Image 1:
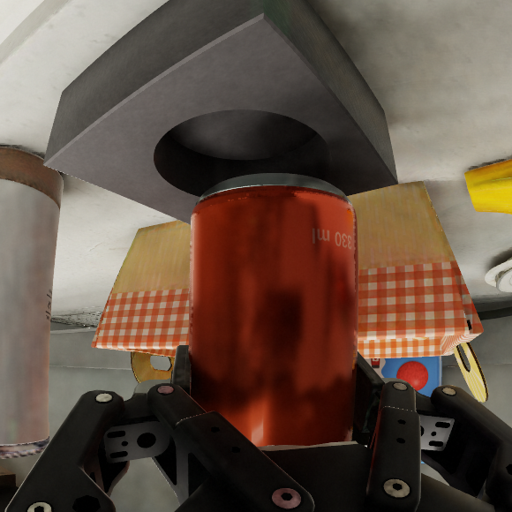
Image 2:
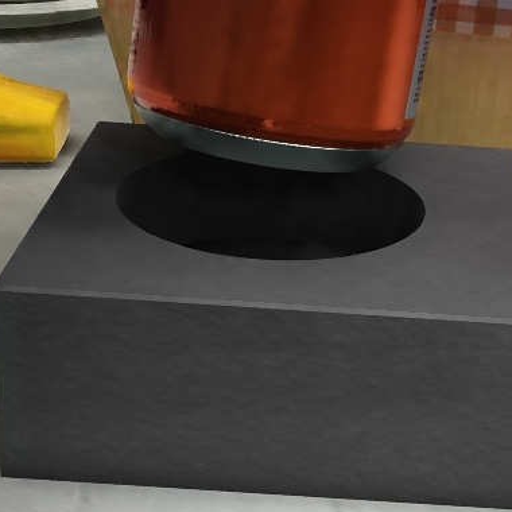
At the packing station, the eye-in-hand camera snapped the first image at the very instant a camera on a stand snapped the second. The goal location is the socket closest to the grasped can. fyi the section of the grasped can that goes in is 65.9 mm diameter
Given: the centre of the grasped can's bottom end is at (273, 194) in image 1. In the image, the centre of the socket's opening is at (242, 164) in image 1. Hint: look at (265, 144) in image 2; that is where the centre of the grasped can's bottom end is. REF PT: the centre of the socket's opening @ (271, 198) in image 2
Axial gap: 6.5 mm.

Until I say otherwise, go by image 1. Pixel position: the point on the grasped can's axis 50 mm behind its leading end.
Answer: (273, 318)

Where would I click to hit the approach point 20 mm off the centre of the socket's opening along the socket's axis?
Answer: (242, 211)

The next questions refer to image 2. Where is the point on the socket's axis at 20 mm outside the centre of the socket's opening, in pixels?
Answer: (276, 110)

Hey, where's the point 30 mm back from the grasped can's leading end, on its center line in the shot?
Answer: (285, 13)

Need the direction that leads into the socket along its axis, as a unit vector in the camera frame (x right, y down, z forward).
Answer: [-0.06, 0.90, 0.42]

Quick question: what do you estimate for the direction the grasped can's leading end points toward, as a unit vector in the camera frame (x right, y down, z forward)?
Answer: [-0.17, 0.94, 0.29]

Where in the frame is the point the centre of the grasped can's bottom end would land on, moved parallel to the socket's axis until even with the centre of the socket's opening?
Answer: (264, 171)

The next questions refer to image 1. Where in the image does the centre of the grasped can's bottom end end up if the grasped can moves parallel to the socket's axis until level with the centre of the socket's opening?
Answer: (273, 180)

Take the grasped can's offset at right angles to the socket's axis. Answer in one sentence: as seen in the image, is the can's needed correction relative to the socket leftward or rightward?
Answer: Its needed correction is leftward.

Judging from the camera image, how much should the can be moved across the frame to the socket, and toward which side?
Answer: 12.0 mm toward the left

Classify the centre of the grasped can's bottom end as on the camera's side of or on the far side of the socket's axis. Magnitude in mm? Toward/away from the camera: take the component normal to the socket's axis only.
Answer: Far side, 12.5 mm

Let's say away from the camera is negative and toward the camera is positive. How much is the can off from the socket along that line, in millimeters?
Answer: -12.5 mm

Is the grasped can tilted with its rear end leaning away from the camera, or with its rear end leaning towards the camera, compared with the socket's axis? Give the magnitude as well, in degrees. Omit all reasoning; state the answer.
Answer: Away, 10°

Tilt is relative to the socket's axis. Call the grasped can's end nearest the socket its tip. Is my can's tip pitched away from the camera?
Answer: No.
